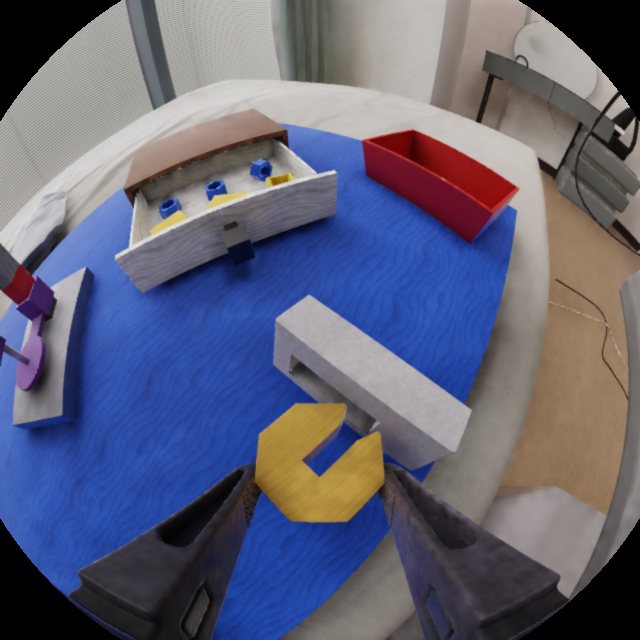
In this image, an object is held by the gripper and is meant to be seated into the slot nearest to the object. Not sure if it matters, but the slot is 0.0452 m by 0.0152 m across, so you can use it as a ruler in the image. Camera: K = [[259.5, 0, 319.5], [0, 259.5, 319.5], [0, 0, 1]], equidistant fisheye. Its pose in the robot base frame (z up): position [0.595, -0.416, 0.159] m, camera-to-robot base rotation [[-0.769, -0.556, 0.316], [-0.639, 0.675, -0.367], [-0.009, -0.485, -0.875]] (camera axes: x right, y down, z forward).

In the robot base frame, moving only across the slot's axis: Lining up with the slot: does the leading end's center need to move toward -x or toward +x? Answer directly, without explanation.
+x
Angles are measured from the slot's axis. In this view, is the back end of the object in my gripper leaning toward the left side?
Yes
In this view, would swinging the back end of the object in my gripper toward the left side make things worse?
Yes
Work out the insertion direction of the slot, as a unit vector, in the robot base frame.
[0.00, -0.96, -0.28]
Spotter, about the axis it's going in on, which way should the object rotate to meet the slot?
Clockwise
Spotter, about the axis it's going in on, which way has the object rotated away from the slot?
Counterclockwise
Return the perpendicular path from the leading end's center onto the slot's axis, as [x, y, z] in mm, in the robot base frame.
[16.8, 0.8, -2.9]
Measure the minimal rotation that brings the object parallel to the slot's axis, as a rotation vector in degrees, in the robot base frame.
[8, -2, 6]
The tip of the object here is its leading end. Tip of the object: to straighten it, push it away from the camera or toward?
Away
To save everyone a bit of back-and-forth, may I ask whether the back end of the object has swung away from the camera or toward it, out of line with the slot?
Away
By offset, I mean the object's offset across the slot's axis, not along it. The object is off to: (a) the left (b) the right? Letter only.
b
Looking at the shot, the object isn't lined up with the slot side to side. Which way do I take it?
Left
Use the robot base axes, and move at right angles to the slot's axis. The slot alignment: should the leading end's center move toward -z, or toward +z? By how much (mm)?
-z, 3 mm
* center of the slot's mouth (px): (330, 396)
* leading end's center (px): (360, 424)
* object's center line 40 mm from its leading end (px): (283, 495)
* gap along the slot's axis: 3 mm
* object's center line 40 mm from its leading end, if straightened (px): (292, 504)
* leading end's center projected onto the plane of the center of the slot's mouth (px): (364, 418)
